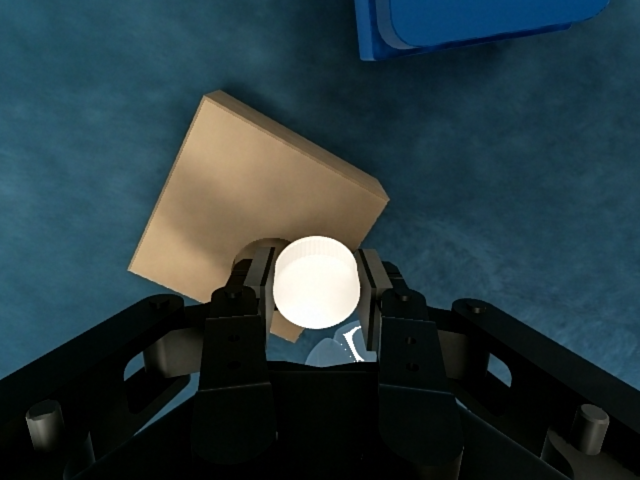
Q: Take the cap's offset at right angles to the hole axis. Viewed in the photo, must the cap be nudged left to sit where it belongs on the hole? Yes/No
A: Yes

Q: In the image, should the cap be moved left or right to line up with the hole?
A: Left

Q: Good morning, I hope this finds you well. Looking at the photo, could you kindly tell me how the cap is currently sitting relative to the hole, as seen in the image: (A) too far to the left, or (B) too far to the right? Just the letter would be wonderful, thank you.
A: B

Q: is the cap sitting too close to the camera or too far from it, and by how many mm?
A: too close to the camera, 5.3 mm
